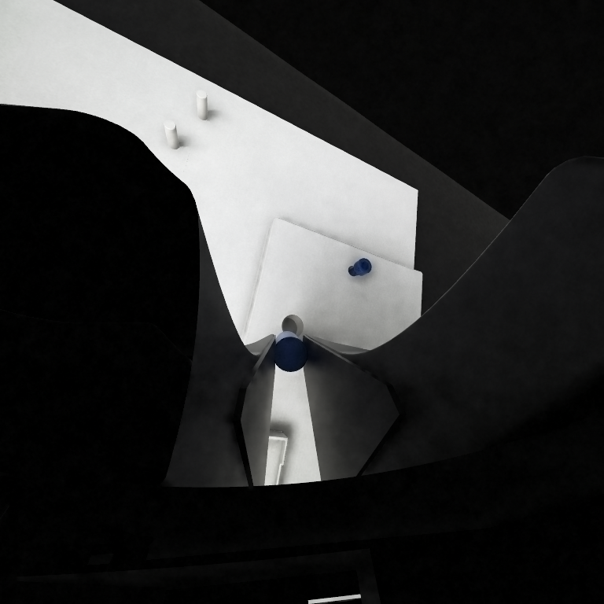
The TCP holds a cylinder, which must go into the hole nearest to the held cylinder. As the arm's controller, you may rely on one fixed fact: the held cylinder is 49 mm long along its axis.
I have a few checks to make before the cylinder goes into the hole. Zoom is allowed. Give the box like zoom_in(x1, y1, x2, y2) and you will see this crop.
zoom_in(240, 250, 380, 390)
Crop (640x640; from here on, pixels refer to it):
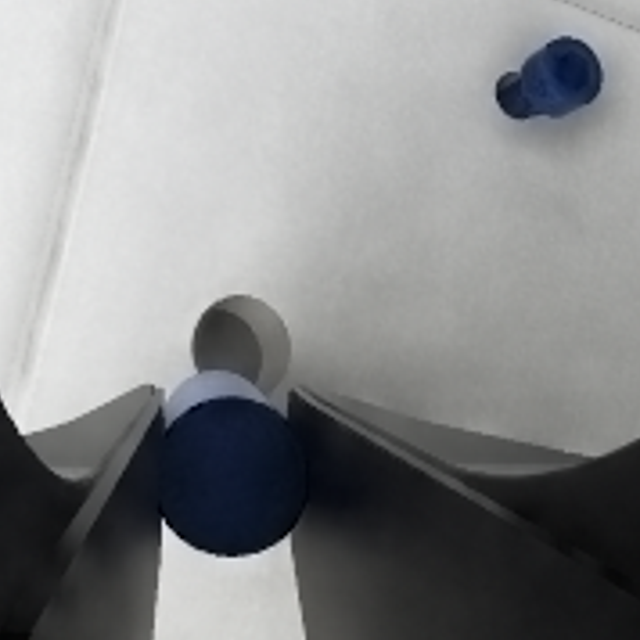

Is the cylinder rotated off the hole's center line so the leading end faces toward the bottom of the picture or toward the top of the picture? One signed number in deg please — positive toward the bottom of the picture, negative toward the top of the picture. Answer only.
-4

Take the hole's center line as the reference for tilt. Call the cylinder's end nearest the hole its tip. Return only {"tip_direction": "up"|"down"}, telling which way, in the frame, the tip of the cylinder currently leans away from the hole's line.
{"tip_direction": "up"}

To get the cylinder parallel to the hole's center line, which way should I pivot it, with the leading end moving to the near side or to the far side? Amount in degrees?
17° to the near side

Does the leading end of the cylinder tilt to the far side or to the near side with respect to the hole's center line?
Far side

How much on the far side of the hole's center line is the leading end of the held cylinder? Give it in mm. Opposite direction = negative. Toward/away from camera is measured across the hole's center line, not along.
-10.9

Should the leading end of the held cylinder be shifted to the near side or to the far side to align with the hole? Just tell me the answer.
Far side
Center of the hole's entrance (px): x=242, y=347
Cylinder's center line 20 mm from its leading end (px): x=222, y=441
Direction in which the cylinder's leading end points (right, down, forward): [-0.09, 0.07, 0.99]
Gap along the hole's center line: 12.6 mm
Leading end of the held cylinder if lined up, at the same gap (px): x=269, y=338
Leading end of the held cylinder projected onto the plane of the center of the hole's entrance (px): x=193, y=428
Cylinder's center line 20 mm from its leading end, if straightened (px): x=263, y=418
